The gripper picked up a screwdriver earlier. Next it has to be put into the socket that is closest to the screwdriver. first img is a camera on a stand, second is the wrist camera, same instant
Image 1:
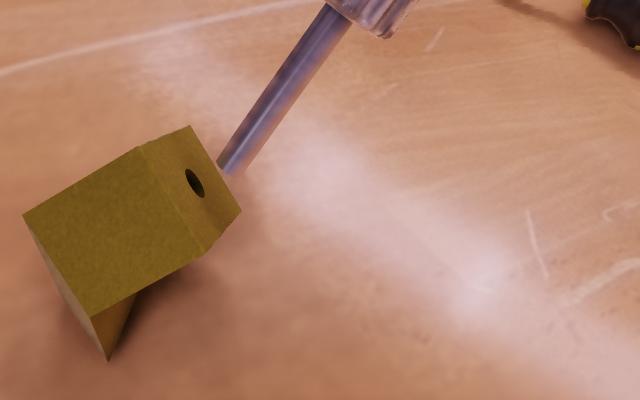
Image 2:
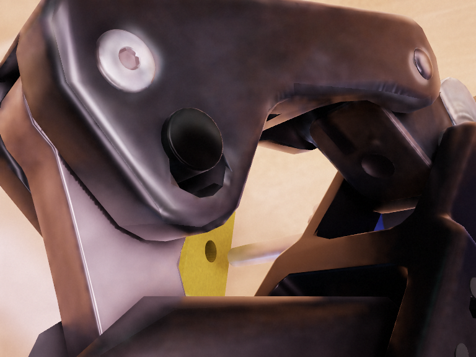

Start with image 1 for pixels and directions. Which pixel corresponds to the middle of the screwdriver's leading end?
(228, 168)
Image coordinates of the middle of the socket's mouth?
(195, 183)
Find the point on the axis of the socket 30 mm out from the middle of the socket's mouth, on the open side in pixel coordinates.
(288, 129)
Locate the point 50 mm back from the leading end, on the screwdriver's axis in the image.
(338, 13)
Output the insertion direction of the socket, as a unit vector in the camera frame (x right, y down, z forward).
[-0.86, 0.47, 0.18]
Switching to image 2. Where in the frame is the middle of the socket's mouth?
(210, 251)
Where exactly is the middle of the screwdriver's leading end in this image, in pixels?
(235, 257)
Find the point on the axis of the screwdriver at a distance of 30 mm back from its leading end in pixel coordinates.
(287, 247)
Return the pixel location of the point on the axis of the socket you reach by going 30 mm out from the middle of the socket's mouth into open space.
(278, 246)
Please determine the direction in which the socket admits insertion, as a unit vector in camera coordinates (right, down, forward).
[-0.88, 0.13, 0.45]
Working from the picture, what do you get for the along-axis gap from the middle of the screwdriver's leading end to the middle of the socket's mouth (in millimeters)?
11.1 mm
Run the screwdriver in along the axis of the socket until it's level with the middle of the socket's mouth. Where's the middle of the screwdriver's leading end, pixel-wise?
(211, 258)
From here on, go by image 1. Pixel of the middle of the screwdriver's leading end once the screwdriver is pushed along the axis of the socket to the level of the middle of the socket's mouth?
(194, 188)
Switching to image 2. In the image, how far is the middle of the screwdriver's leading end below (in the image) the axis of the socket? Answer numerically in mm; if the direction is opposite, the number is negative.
3.0
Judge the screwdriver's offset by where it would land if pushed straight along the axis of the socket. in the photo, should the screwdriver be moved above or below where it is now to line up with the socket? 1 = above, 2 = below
1
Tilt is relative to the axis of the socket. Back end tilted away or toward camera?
toward
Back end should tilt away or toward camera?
away
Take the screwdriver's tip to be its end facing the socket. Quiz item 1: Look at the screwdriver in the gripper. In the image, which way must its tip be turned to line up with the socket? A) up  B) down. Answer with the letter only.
A
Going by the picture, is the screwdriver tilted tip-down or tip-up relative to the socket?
tip-down
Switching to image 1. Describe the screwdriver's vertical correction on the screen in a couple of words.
Move it up
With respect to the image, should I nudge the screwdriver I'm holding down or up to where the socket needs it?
up
